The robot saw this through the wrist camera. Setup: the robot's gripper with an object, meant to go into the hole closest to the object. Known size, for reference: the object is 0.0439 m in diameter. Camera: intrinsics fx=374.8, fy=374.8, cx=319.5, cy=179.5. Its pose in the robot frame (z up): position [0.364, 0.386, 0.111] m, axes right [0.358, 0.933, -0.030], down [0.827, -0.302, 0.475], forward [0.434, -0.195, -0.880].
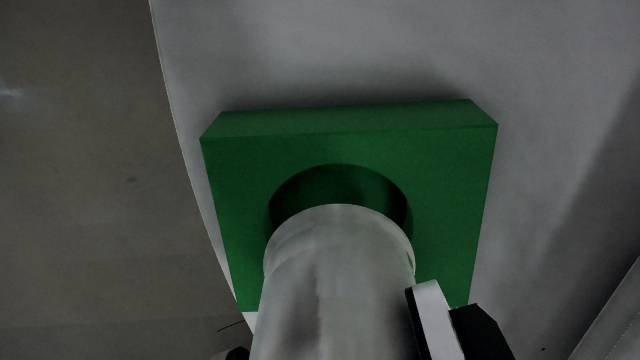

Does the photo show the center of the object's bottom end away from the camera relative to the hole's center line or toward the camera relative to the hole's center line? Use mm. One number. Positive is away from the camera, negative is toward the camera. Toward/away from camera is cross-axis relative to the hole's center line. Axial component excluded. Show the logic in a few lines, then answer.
Leading end at [338, 264], hole at [337, 230]
Gap along the axis ≈ 8.3 mm
Pushed straight in, it lands at [338, 246]
Its miss has a component of 15.9 px away from the camera
Scale that way ≈ 2.58 px/mm
Offset = 15.9 / 2.58 = 6.2 mm
=> 6.2
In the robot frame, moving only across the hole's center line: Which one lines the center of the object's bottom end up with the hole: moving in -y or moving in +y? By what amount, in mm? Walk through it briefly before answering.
Move right ≈ 0.0 mm, along [0.32, 0.95, 0.00]
Move away from the camera ≈ -6.2 mm, along [0.95, -0.32, 0.00]
y: 0.0 × 0.95 + -6.2 × -0.32 = 2.0 mm
=> +y, 2.0 mm
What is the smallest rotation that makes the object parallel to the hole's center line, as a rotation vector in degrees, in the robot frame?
[0, -1, 0]
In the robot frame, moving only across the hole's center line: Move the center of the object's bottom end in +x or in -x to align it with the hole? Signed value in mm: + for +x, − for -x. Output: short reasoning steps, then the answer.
Move right ≈ 0.0 mm, along [0.32, 0.95, 0.00]
Move away from the camera ≈ -6.2 mm, along [0.95, -0.32, 0.00]
x: 0.0 × 0.32 + -6.2 × 0.95 = -5.9 mm
=> -5.9
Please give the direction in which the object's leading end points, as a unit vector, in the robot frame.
[-0.01, 0.00, -1.00]
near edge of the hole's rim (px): [336, 163]
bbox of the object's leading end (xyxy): [264, 201, 413, 316]
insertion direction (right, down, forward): [0.03, -0.47, 0.88]
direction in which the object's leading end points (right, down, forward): [0.03, -0.48, 0.87]
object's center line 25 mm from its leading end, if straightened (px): [339, 335]
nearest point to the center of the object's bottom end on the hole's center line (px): [338, 247]
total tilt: 1°
